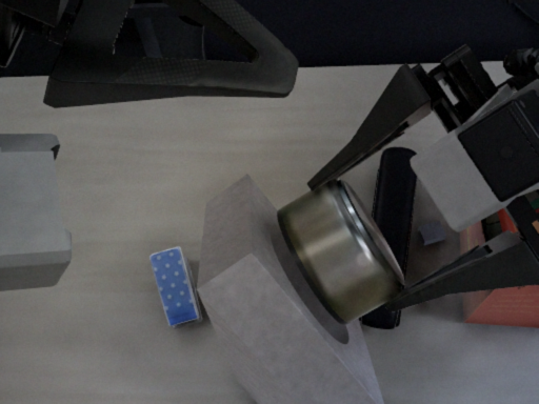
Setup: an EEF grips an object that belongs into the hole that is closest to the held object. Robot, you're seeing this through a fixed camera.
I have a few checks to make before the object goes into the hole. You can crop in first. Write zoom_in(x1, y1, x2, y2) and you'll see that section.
zoom_in(160, 110, 450, 400)
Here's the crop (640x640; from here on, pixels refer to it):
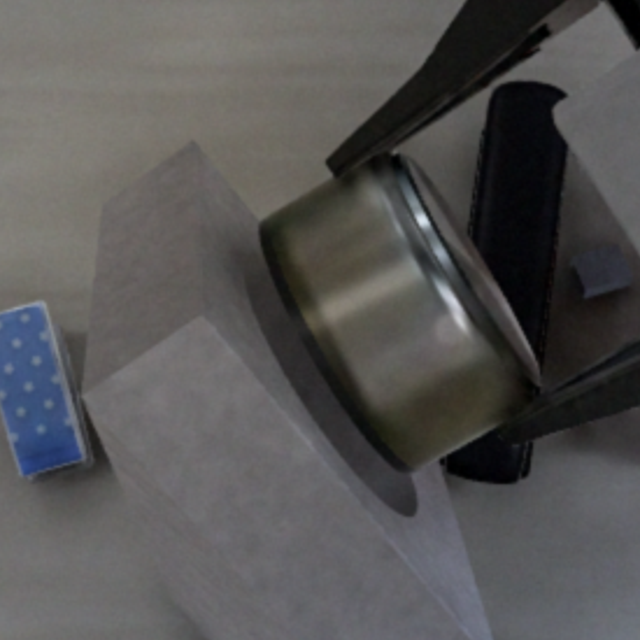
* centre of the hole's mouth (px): (332, 386)
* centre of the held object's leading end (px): (337, 344)
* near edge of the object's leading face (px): (312, 359)
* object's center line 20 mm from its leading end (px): (408, 303)
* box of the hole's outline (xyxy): [244, 262, 417, 516]
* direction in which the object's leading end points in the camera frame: [-0.84, 0.51, 0.19]
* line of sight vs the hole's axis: 78°
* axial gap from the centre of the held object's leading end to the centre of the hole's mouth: 6 mm
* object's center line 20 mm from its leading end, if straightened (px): (405, 298)

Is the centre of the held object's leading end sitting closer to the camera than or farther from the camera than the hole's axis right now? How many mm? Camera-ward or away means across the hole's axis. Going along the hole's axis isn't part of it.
Hard to tell from this view: somewhere between 1 mm closer and 11 mm farther. A closer look or another angle would help.

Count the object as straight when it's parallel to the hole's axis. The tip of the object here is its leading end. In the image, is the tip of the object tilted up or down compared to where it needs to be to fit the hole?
up

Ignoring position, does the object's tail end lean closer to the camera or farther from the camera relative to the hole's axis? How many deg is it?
0°

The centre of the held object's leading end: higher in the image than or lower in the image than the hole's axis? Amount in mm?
8 mm higher

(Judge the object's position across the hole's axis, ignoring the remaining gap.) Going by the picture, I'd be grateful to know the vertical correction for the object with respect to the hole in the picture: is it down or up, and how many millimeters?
Down, 8 mm
